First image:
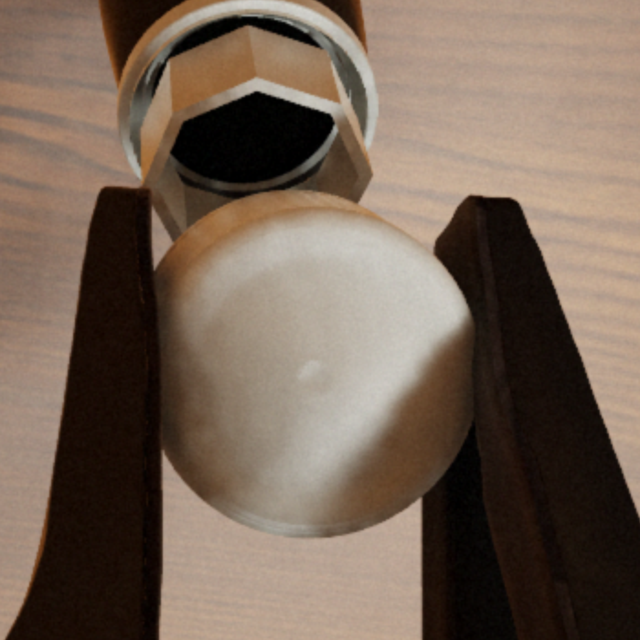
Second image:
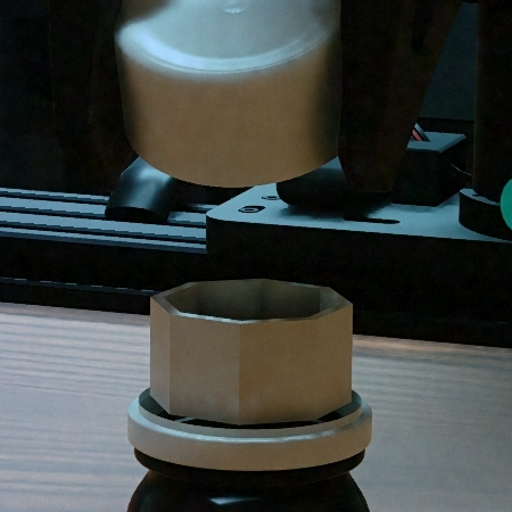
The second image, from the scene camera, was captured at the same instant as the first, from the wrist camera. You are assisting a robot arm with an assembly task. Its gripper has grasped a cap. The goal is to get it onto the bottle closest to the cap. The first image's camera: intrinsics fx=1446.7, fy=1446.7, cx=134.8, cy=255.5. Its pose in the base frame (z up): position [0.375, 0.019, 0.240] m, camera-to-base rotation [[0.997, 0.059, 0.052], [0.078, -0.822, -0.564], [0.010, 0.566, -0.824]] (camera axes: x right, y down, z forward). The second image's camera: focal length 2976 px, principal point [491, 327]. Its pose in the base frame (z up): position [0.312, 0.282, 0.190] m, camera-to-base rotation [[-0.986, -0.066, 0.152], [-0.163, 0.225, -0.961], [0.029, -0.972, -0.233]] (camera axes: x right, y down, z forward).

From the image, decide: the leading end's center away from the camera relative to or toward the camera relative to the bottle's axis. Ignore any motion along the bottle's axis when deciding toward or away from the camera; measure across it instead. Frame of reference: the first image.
away
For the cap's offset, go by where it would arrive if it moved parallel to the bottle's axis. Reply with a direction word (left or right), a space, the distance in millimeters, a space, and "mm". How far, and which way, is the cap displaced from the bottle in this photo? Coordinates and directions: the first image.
right 1 mm
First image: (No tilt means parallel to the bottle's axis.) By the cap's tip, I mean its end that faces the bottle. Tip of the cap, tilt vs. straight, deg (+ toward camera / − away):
-27°
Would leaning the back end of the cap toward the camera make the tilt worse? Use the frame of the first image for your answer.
Yes
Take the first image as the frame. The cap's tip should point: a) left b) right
b
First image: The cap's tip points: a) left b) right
a
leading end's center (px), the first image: [289, 344]
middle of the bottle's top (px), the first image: [257, 180]
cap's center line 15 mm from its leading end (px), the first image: [314, 376]
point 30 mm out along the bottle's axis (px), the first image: [283, 356]
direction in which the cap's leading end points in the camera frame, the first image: [-0.04, -0.12, 0.99]
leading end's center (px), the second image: [247, 112]
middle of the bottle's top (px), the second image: [251, 300]
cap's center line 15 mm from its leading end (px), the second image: [234, 10]
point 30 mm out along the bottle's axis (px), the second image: [254, 54]
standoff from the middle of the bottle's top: 22 mm
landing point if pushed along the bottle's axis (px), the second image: [245, 291]
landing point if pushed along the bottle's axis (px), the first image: [269, 218]
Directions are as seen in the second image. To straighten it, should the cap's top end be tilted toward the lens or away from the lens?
Away from the lens, 27 degrees.
